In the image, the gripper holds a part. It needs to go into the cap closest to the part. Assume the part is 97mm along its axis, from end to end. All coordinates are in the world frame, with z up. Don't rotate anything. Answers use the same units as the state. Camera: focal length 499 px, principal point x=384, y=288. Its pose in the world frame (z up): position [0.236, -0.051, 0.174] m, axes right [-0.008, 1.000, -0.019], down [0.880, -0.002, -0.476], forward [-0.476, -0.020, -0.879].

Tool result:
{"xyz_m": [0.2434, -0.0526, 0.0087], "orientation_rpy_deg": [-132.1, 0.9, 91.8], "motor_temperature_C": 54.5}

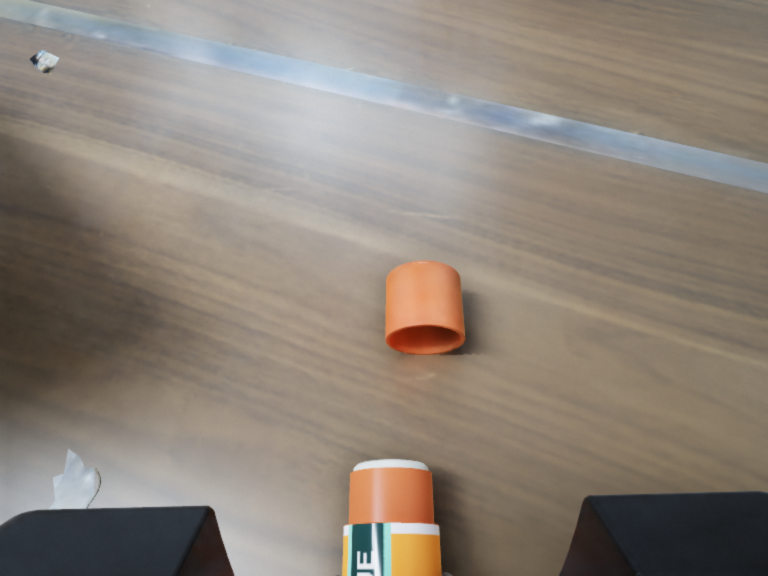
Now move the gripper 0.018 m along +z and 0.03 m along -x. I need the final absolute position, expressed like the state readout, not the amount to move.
[0.2134, -0.0526, 0.0267]
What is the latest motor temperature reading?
54.5 C
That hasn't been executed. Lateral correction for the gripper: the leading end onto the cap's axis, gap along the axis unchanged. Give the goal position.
[0.2434, -0.0409, 0.0087]
